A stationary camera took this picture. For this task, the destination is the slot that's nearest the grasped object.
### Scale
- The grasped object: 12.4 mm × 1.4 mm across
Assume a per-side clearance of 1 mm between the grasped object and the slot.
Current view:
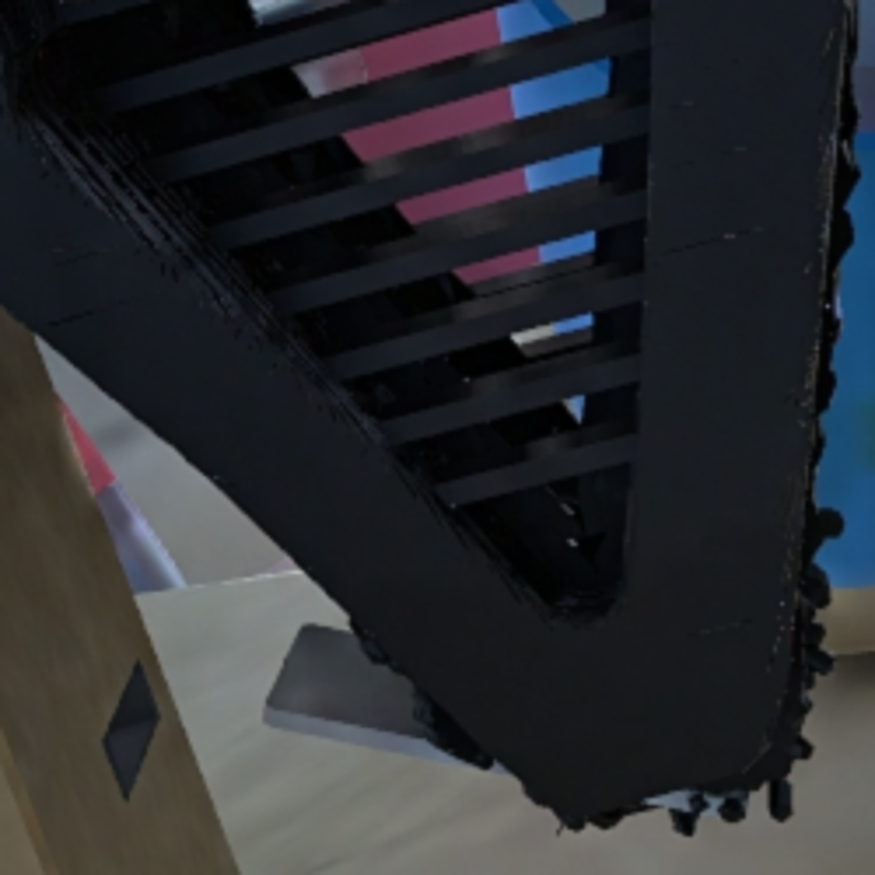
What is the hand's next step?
Swing the grasped object's back end 30 degrees up in the image and 3 degrees toward the camera, pivoting on its leading end. Turn it 9 degrees clockwise, as seen from its back end. Move the grasped object 1 mm toward the camera. Then guide it straight in.

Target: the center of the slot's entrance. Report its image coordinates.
[132, 728]

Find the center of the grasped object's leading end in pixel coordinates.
[280, 671]

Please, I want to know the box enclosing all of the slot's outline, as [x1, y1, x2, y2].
[107, 669, 155, 790]

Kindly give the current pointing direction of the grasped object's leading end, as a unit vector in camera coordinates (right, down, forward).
[-0.98, -0.20, 0.00]

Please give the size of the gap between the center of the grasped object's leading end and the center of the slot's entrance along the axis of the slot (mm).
10

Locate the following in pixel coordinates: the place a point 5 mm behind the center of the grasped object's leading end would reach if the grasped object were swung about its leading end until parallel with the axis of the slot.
[353, 647]

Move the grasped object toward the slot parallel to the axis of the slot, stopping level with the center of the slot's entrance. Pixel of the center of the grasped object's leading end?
[134, 719]
